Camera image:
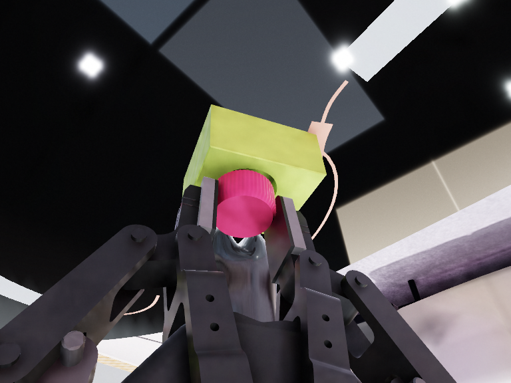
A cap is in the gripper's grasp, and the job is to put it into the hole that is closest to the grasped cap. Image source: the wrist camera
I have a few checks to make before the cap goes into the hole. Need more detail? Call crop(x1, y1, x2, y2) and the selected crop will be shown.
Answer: crop(190, 120, 310, 240)
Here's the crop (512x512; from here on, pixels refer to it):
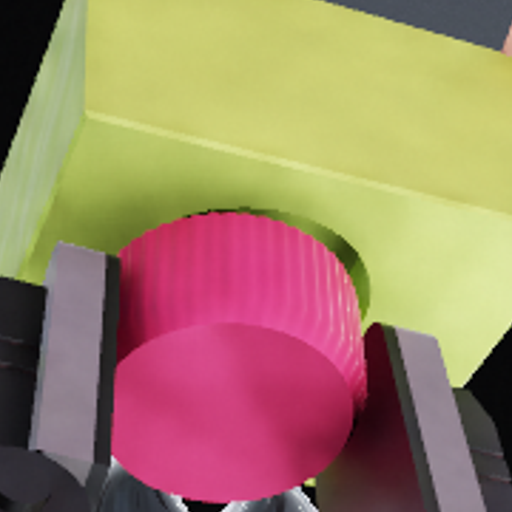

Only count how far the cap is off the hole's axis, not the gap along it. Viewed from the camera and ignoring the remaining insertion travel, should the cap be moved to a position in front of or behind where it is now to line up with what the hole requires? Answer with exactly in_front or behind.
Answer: behind

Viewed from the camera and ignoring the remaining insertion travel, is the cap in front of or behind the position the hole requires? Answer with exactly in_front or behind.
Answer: in_front

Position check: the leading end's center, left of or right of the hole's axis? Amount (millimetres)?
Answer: 1.6 mm left

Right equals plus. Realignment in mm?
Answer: 1.6 mm

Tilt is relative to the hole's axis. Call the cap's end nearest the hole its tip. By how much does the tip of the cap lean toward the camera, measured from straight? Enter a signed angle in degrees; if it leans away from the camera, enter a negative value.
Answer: -8.2°

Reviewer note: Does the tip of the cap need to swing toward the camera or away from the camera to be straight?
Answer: The tip needs to swing 8.2° toward the camera.

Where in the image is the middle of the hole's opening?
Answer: (237, 300)

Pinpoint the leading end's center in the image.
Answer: (224, 317)

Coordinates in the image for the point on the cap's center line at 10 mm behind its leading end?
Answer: (225, 378)

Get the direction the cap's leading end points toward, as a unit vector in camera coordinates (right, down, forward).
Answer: [-0.03, -0.66, 0.75]

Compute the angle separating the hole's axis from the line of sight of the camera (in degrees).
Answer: 49.2

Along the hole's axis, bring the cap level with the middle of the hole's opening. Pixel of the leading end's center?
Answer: (222, 275)

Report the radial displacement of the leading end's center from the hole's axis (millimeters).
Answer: 5.0
